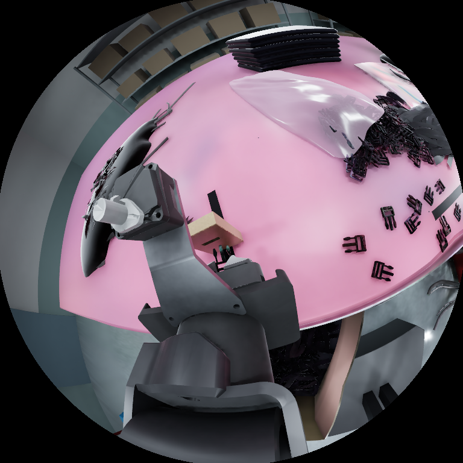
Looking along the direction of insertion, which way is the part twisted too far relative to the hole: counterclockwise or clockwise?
clockwise

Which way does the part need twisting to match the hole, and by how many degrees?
Counterclockwise, 24°

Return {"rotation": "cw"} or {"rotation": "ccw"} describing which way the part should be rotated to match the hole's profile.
{"rotation": "ccw"}

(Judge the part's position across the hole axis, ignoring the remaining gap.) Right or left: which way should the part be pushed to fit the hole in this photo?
It should be pushed to the left.

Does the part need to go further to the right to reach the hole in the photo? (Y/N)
N
